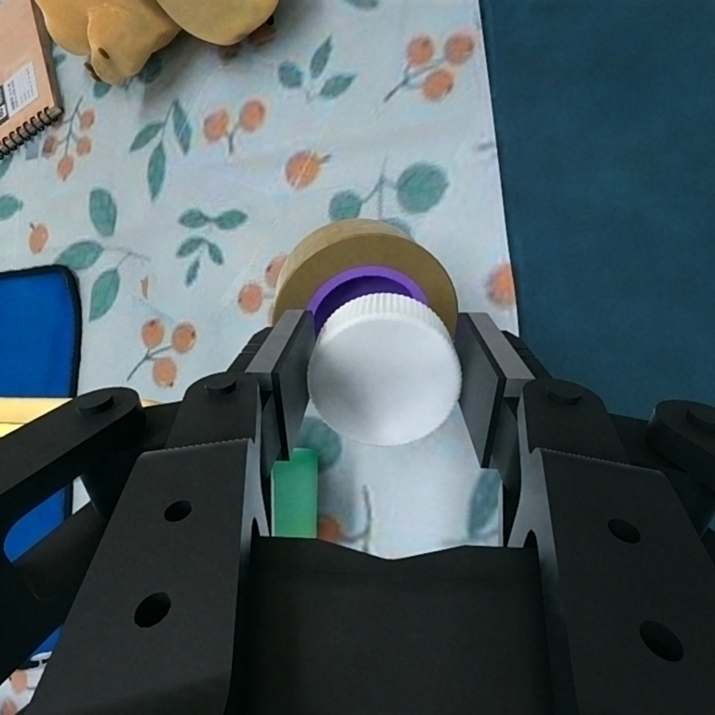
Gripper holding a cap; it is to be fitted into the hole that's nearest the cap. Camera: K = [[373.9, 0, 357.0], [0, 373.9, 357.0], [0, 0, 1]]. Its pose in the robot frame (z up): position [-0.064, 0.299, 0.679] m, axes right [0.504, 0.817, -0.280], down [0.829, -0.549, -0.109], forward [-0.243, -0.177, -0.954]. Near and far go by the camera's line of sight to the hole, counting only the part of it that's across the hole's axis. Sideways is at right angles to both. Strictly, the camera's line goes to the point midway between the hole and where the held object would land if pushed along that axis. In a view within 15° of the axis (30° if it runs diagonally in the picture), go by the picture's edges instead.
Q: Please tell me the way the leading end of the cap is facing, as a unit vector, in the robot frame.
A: [-0.55, 0.13, -0.82]

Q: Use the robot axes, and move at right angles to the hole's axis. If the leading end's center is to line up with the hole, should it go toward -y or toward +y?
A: -y

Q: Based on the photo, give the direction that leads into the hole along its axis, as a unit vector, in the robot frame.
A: [-0.69, 0.00, -0.73]

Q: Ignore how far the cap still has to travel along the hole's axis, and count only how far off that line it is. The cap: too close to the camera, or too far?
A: Too close

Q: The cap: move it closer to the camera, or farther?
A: Farther

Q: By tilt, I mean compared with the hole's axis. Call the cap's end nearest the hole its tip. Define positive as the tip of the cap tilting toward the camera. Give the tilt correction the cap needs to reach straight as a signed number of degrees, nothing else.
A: 7

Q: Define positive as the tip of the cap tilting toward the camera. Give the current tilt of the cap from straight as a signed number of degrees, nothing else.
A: -7

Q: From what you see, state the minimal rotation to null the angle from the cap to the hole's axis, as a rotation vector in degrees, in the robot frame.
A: [-5, 9, 5]

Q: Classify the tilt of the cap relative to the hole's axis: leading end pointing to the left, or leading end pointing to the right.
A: right

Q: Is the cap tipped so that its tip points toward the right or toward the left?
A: Its tip points toward the right.
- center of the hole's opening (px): [368, 330]
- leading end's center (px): [383, 359]
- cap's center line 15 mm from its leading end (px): [383, 384]
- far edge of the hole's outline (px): [385, 373]
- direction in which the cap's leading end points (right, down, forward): [0.06, -0.44, 0.90]
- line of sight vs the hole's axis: 27°
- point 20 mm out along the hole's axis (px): [378, 357]
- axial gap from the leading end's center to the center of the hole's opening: 0.0279 m
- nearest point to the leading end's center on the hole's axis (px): [383, 369]
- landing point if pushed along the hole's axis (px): [367, 321]
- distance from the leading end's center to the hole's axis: 0.0037 m
